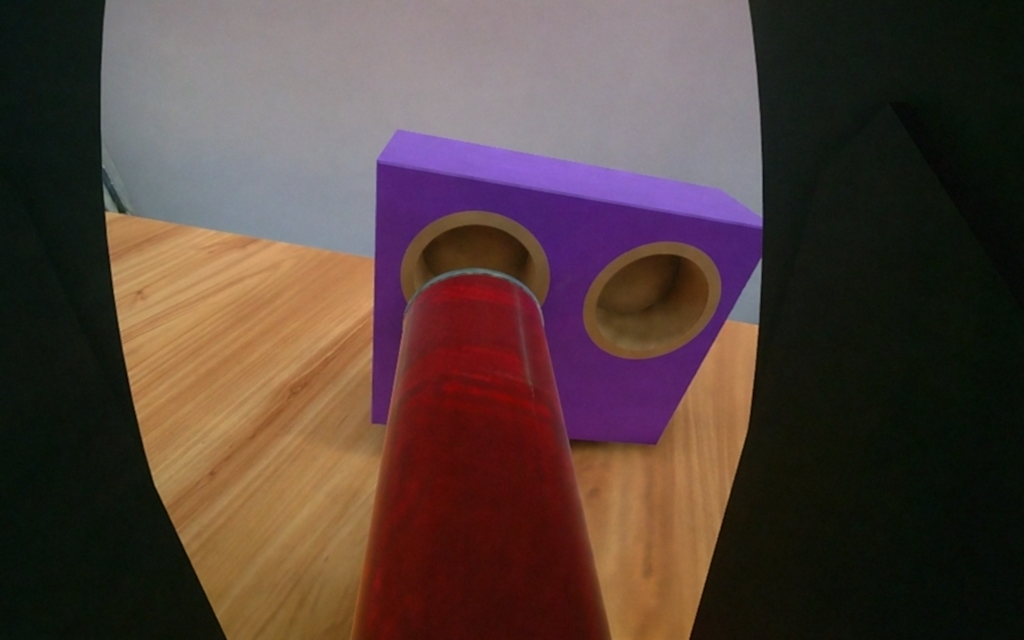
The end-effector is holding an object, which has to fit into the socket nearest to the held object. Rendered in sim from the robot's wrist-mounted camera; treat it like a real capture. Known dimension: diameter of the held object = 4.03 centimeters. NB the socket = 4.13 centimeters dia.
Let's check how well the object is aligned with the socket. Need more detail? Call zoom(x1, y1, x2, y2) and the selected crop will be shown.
zoom(110, 30, 720, 640)
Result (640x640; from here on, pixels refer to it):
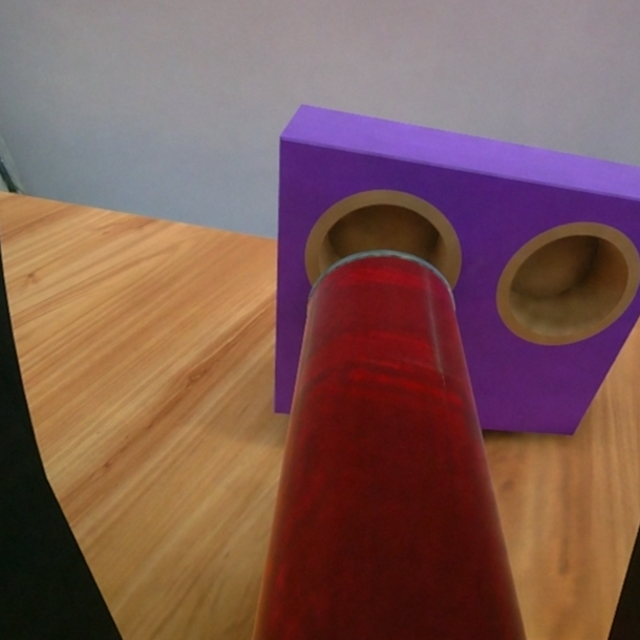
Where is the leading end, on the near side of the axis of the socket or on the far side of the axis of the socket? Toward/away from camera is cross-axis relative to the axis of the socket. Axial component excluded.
Far side
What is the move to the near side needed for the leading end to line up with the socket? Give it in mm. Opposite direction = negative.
1
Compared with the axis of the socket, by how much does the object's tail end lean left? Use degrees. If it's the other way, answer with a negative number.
-1
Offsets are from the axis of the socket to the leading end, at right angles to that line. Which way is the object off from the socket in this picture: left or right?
left
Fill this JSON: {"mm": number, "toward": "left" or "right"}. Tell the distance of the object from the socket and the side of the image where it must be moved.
{"mm": 1, "toward": "right"}
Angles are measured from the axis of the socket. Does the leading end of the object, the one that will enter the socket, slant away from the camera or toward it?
toward
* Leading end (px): (382, 311)
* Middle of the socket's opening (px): (384, 264)
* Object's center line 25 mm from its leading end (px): (383, 378)
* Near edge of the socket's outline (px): (384, 203)
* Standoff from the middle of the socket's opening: 25 mm
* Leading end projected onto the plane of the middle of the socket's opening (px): (382, 267)
